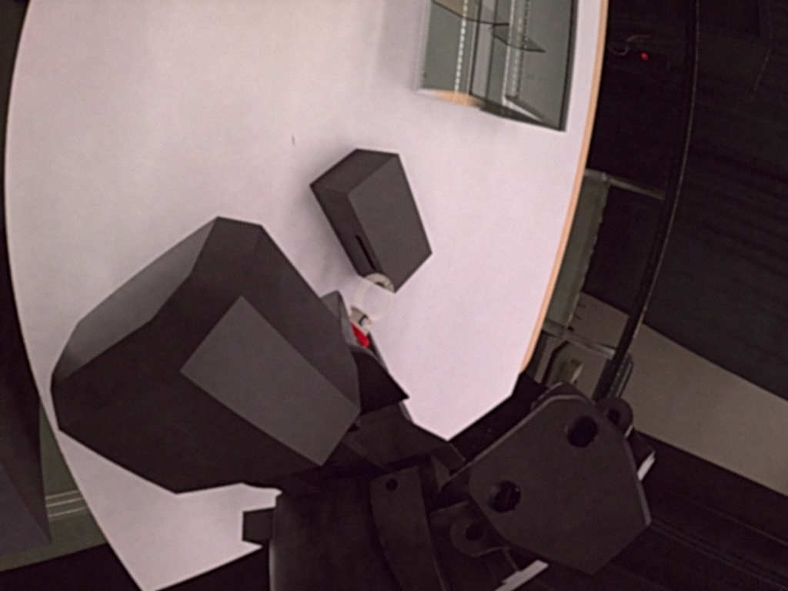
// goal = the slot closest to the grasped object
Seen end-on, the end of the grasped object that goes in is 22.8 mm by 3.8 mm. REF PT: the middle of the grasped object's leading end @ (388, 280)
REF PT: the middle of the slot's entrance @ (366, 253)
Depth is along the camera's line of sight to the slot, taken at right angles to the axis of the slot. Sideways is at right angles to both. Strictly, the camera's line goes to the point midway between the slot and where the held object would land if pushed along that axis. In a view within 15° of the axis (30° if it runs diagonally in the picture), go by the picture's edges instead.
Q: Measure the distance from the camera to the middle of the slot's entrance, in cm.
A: 17.7 cm
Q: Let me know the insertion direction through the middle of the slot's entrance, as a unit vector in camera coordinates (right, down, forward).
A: [0.64, -0.69, 0.34]
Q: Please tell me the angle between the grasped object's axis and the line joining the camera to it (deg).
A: 68 degrees
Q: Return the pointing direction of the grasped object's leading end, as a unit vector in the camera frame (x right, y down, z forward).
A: [0.57, -0.74, 0.36]
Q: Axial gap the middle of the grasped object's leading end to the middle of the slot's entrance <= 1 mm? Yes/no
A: yes
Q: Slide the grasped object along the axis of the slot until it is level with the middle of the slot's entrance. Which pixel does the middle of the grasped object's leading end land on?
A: (389, 279)
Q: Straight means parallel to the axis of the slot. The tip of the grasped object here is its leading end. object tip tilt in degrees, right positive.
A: -5
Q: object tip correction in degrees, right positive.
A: 5
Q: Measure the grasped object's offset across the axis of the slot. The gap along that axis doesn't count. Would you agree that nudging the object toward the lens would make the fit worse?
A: No
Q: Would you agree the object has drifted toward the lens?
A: No
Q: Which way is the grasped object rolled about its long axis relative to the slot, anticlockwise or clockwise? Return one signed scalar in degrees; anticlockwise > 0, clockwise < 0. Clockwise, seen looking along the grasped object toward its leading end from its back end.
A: 8
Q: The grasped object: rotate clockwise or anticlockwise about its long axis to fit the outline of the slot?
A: clockwise
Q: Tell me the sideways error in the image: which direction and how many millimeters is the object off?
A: Right, 16.9 mm
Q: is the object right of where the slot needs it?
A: yes
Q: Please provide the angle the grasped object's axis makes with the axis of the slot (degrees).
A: 5 degrees
